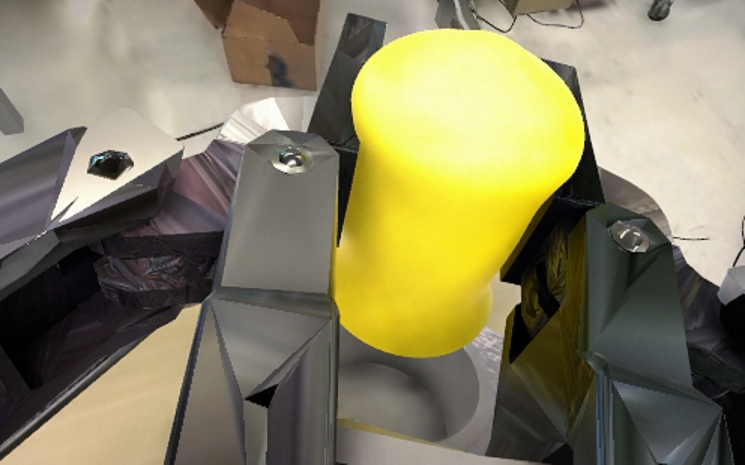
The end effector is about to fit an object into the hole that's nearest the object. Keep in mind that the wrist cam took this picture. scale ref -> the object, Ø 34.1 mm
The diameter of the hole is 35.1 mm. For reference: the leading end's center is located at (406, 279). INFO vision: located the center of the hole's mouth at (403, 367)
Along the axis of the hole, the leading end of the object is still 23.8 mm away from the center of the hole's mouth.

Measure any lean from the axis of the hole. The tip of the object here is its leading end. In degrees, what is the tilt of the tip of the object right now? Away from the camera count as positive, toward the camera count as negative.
+10°
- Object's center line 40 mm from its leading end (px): (469, 107)
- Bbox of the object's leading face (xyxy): [318, 215, 490, 359]
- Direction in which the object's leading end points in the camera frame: [-0.18, 0.67, 0.72]
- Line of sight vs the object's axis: 40°
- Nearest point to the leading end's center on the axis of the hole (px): (437, 292)
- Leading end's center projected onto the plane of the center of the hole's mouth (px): (375, 356)
